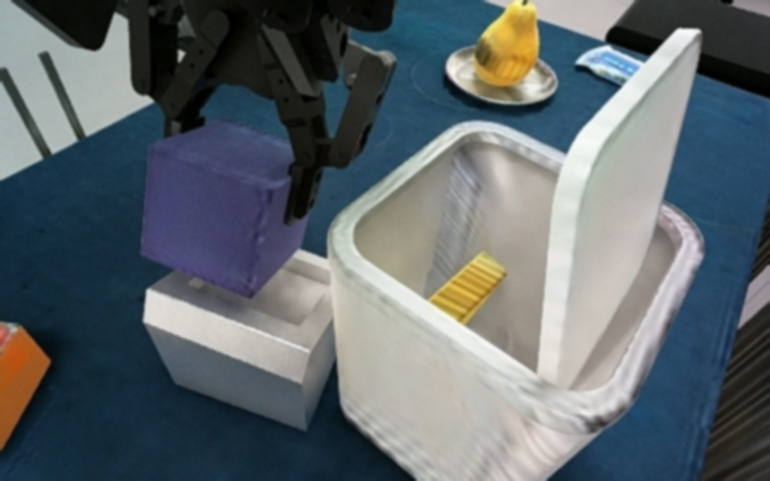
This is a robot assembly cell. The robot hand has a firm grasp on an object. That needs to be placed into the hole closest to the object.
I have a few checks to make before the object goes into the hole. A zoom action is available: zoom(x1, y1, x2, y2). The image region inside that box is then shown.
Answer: zoom(20, 30, 450, 460)
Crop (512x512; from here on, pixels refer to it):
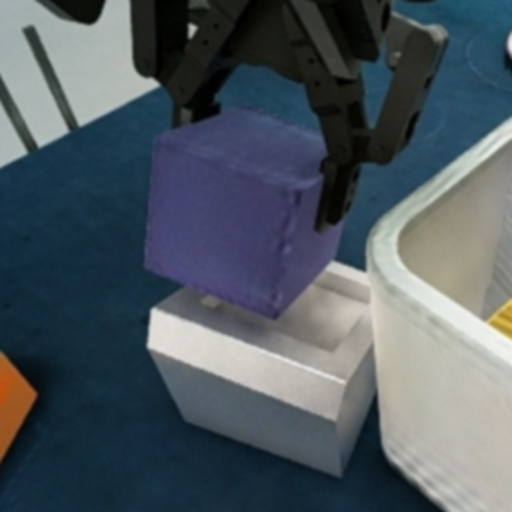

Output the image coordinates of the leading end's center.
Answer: (247, 264)

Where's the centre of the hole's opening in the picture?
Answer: (297, 295)

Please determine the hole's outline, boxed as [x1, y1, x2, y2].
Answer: [198, 249, 379, 353]

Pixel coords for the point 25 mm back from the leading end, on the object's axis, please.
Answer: (254, 223)

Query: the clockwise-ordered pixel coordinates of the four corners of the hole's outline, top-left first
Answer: (198, 302), (268, 249), (379, 290), (333, 353)

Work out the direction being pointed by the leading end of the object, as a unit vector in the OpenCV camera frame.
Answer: [-0.28, 0.84, 0.46]

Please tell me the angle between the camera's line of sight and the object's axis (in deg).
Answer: 57°

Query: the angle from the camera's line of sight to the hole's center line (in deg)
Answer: 59°

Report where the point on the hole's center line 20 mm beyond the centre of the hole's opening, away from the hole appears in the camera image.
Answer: (304, 263)

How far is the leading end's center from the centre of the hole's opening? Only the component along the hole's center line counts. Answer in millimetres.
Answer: 11.3 mm

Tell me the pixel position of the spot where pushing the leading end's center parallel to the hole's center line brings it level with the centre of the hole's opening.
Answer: (244, 282)

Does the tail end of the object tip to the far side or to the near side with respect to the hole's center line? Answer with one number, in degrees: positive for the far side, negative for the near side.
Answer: -4

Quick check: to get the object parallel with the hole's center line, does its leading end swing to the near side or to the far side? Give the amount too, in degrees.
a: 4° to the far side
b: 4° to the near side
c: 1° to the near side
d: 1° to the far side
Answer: b

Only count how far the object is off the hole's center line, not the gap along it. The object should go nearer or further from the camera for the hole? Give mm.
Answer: Nearer, 4.2 mm.
